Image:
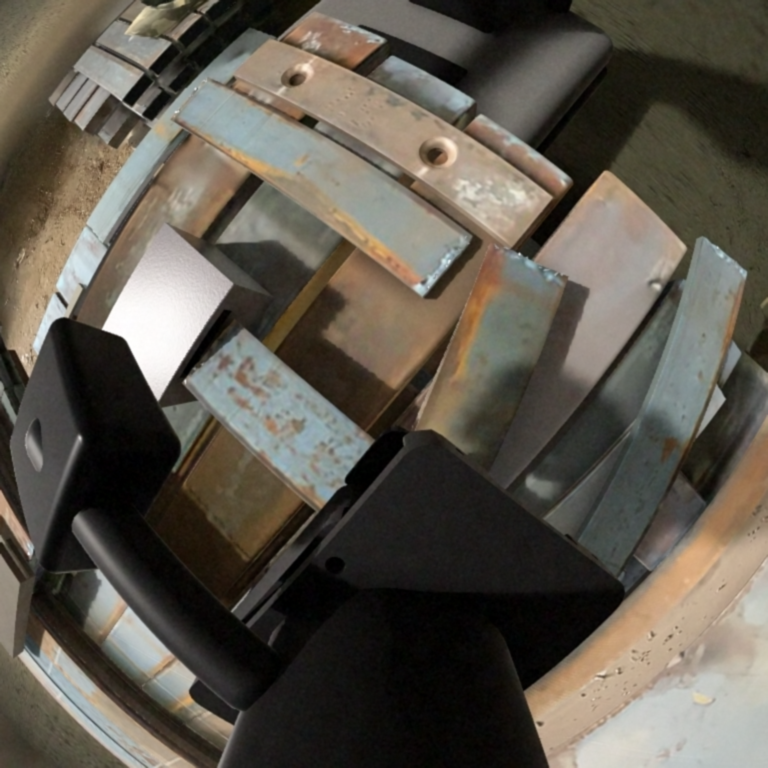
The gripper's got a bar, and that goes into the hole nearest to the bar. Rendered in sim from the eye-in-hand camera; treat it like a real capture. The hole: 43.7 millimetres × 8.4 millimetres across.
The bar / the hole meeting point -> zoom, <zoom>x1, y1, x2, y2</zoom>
<zoom>120, 310, 350, 540</zoom>
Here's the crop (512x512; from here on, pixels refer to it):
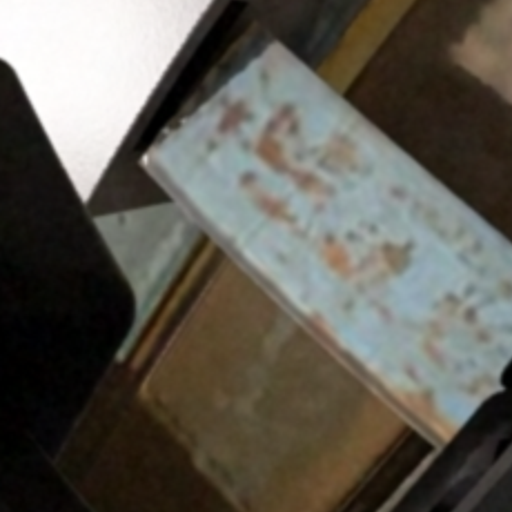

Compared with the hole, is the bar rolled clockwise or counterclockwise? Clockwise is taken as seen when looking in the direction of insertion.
clockwise

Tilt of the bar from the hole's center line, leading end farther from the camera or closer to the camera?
farther

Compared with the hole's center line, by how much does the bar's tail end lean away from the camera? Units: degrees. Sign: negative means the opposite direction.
-4

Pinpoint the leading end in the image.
(198,92)

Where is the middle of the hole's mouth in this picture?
(187,77)

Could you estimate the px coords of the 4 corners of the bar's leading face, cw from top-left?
(251,16), (262,26), (150,164), (135,160)

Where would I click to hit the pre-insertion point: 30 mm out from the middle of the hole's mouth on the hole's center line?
(275,163)

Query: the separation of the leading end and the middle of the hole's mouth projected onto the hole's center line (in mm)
2.7 mm

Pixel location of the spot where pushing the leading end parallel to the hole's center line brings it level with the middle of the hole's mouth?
(191,84)
